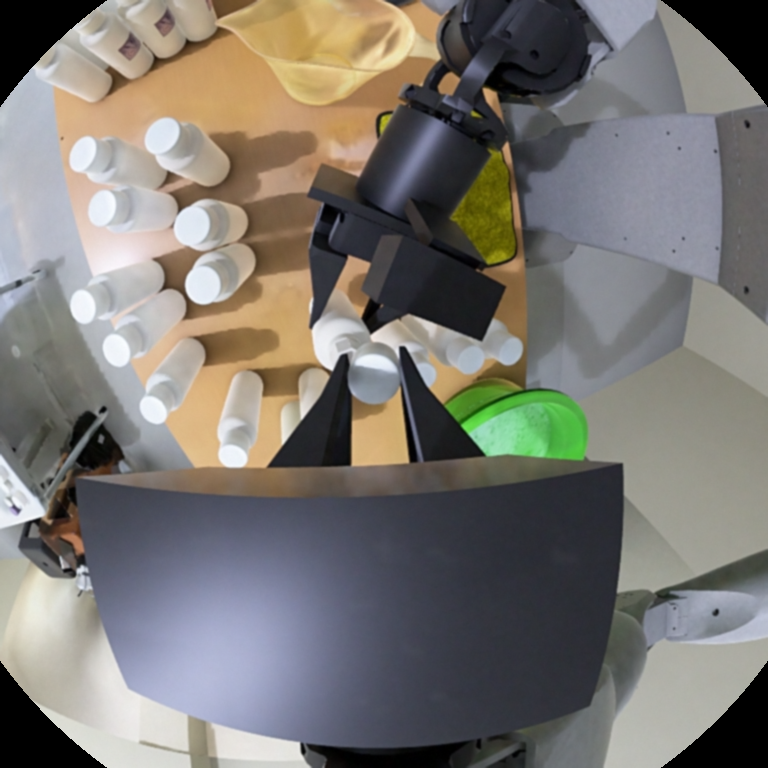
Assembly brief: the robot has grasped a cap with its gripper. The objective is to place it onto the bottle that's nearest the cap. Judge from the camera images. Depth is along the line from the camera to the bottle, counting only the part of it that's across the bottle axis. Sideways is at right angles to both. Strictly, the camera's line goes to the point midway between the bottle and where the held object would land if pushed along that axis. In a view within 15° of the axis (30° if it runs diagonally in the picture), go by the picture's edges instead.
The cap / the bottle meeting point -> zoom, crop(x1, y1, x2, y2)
crop(290, 280, 440, 430)
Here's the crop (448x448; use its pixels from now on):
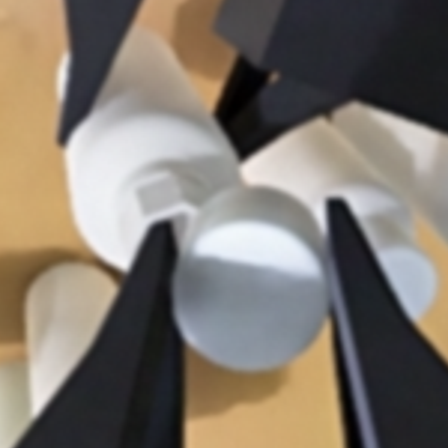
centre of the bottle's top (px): [180, 254]
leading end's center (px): [254, 253]
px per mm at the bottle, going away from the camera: 4.9
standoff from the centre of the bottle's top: 9.2 mm
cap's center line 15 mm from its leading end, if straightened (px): [275, 292]
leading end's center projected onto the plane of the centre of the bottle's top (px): [243, 233]
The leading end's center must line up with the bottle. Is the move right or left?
left
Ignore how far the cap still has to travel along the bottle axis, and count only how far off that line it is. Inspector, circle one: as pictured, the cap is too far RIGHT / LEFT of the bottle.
Right
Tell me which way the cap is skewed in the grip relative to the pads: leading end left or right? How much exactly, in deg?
1° right
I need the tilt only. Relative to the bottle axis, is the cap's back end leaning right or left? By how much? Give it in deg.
11° left
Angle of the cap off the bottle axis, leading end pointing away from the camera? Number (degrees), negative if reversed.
12
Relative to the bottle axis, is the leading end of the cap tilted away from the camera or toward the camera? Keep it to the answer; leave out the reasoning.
away
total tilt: 16°
